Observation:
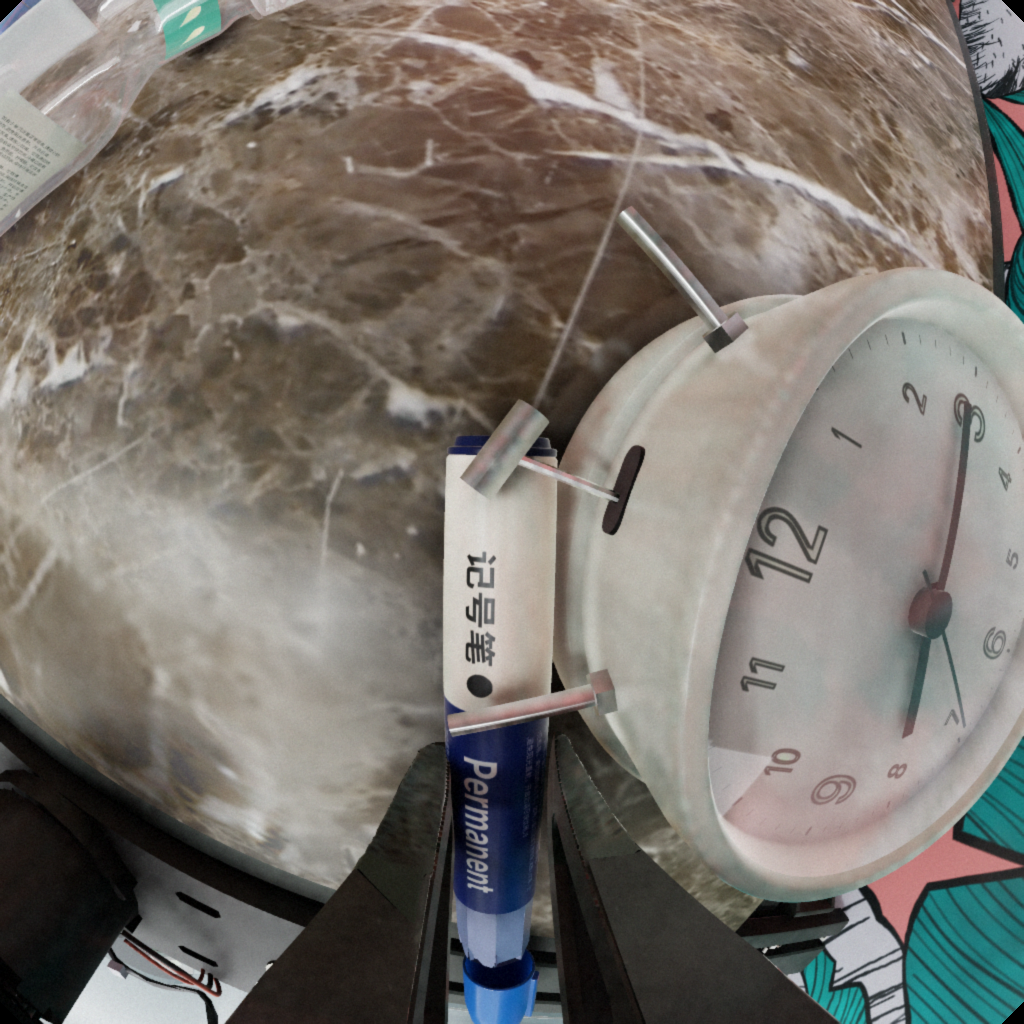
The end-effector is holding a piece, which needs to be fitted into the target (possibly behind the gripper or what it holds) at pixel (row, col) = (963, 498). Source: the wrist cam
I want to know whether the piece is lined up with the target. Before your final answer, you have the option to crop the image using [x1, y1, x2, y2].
[320, 724, 620, 1024]
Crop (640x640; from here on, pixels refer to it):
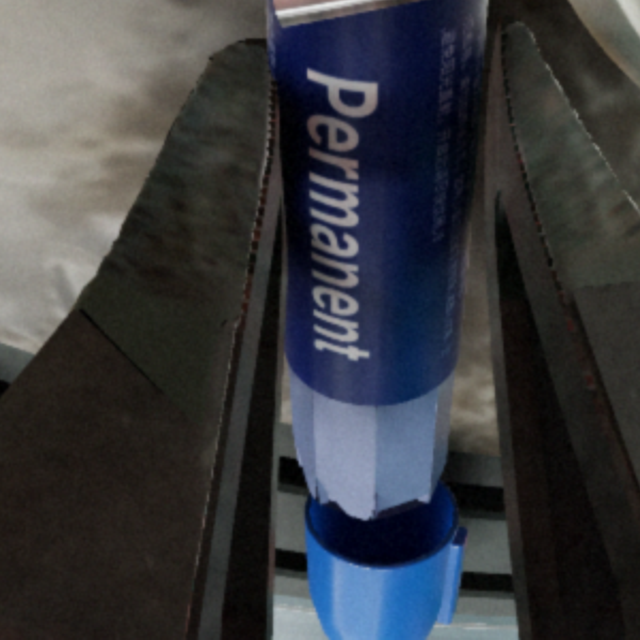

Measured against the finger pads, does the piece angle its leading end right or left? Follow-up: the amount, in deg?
0°

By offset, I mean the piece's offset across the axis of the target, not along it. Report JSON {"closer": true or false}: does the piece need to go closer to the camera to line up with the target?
{"closer": false}

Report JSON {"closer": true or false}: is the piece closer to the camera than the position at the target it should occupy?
{"closer": true}

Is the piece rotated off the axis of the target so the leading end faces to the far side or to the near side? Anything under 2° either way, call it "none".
far side

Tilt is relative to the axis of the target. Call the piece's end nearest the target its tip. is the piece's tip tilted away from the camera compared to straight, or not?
yes

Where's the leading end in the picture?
(372, 465)

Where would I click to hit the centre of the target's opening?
(381, 510)

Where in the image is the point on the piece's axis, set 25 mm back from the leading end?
(373, 355)

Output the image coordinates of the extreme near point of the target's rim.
(379, 564)

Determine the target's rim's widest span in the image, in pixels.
143

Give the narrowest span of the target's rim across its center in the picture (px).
101

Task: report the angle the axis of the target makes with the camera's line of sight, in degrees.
33

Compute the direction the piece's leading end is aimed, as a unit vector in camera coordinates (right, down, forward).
[-0.03, 0.99, 0.12]

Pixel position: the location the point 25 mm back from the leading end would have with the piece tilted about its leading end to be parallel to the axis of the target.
(376, 347)

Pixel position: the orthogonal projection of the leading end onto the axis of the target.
(384, 456)

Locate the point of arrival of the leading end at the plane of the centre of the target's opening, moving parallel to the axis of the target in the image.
(370, 519)
